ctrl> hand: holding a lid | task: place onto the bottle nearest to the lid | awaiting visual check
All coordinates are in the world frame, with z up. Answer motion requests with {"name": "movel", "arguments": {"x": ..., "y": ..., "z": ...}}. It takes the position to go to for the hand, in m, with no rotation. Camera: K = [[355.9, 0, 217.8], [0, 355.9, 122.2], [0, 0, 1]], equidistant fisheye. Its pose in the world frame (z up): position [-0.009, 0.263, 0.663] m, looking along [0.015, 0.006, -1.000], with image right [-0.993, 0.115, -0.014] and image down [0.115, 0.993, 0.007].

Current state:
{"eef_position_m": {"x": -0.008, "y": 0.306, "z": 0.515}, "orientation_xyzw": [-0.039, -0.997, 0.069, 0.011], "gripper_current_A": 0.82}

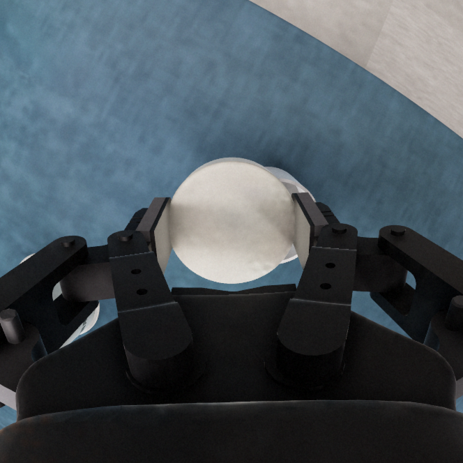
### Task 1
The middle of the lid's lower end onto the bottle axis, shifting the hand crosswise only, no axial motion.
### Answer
{"name": "movel", "arguments": {"x": -0.031, "y": 0.320, "z": 0.515}}
